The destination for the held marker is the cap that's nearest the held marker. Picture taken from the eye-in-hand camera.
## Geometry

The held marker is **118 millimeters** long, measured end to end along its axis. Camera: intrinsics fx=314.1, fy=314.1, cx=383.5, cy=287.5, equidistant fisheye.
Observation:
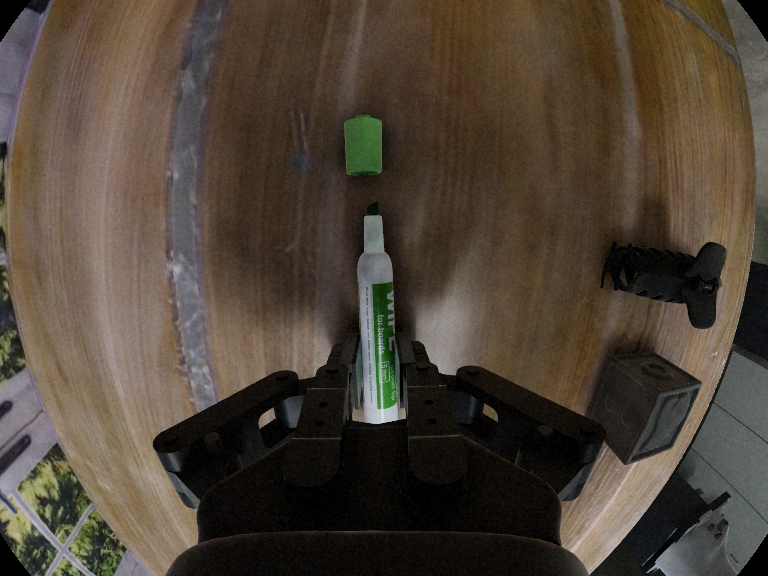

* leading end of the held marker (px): (374, 201)
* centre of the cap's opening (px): (364, 173)
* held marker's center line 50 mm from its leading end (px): (378, 309)
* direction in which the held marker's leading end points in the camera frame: [-0.03, -0.98, -0.20]
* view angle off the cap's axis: 82 degrees
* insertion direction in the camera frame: [-0.03, -0.97, -0.23]
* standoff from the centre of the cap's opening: 13.0 mm
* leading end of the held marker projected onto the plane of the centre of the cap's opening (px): (373, 172)
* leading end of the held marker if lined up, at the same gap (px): (365, 201)
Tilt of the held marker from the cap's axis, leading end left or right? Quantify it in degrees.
0 degrees
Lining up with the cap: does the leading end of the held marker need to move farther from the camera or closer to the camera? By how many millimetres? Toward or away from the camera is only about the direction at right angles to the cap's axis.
Hard to tell from this view: probably between 4.0 mm closer and 10.0 mm farther. I'd look again from closer, or from another side.
